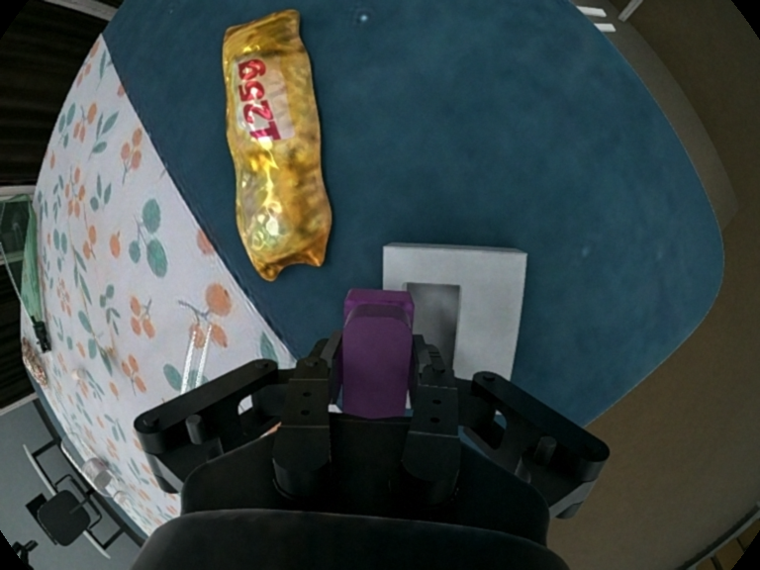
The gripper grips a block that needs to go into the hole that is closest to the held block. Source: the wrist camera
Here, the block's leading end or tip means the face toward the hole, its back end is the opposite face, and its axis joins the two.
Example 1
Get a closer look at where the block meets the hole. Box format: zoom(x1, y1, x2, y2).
zoom(280, 220, 520, 460)
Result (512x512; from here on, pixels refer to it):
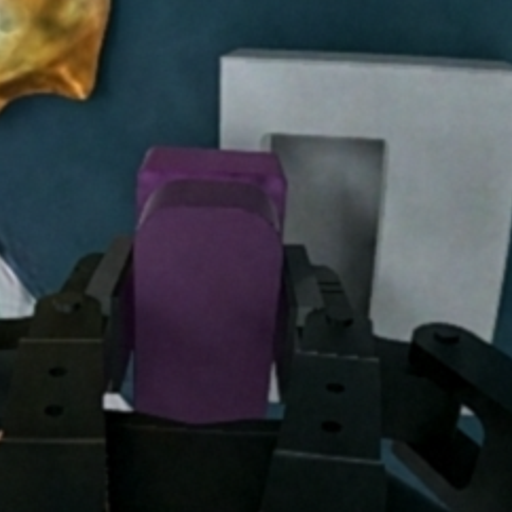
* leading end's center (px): (208, 271)
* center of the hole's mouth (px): (318, 256)
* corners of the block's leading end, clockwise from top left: (148, 145), (281, 152), (261, 378), (144, 372)
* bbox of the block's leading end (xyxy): [144, 145, 281, 378]
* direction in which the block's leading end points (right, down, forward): [0.02, -0.23, 0.97]
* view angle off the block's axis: 24.5 deg
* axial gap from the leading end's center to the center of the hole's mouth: 11.8 mm
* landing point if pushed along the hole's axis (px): (217, 253)

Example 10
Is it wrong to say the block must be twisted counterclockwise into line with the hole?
No

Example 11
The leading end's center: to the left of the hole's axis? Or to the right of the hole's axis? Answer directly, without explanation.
left

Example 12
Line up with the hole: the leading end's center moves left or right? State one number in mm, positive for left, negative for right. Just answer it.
-25.0

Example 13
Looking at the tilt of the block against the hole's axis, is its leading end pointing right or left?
left

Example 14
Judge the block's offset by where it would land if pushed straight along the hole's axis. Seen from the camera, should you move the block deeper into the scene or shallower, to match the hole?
Shallower

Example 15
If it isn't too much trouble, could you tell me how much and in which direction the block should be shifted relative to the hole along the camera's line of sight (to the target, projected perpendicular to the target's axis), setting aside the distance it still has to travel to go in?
8.7 mm toward the camera
